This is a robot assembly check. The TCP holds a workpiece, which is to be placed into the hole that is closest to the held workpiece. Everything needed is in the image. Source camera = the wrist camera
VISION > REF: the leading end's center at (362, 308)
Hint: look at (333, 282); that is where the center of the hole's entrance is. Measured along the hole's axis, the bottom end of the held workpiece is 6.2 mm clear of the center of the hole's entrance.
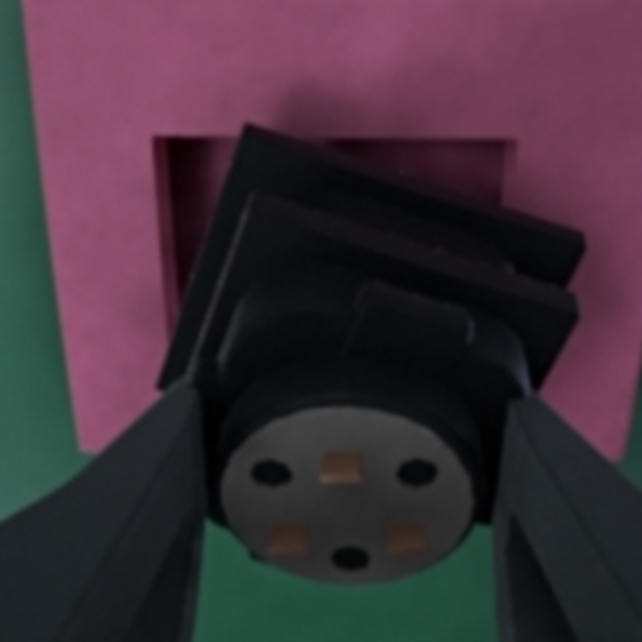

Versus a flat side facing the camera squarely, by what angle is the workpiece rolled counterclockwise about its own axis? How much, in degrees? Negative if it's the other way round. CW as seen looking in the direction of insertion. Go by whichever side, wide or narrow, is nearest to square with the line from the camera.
-16
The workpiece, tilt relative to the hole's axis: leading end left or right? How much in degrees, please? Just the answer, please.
right, 2 degrees
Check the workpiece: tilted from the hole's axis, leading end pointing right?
yes
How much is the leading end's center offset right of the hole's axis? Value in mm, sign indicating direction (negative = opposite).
+3.8
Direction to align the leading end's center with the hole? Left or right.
left
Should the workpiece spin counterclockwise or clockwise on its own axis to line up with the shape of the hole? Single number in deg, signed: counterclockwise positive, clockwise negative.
+19
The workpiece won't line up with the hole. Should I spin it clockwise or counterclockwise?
Spin it 19° counterclockwise.
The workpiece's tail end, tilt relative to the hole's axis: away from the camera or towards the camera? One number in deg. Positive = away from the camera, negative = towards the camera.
+1
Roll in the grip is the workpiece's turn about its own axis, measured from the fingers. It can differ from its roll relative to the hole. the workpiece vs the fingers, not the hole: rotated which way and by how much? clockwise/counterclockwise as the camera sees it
clockwise, 18°
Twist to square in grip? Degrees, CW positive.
-18°
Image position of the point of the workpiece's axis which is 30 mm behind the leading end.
(349, 467)
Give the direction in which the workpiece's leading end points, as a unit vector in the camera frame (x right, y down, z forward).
[0.10, -0.39, 0.91]
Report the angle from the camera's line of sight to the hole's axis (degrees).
33 degrees
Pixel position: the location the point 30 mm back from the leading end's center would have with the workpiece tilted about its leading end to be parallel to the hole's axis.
(361, 466)
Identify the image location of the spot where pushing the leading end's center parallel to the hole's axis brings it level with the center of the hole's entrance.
(362, 282)
